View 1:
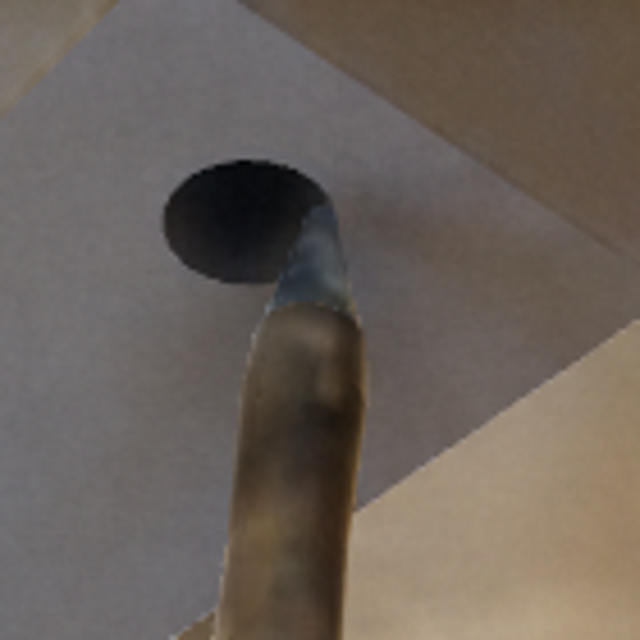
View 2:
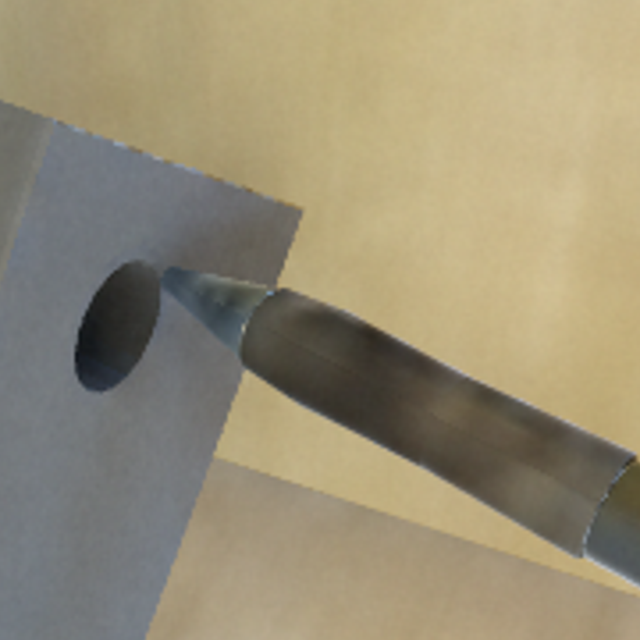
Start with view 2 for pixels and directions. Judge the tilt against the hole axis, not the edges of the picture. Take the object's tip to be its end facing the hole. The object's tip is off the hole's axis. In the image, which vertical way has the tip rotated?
Up

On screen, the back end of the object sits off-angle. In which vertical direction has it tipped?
Down

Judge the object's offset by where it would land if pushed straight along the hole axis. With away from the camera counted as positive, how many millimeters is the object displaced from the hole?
2 mm

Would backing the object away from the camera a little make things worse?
Yes

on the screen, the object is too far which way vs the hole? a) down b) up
b

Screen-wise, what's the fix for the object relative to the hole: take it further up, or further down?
Take it further down on the screen.

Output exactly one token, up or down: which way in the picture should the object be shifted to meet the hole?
down
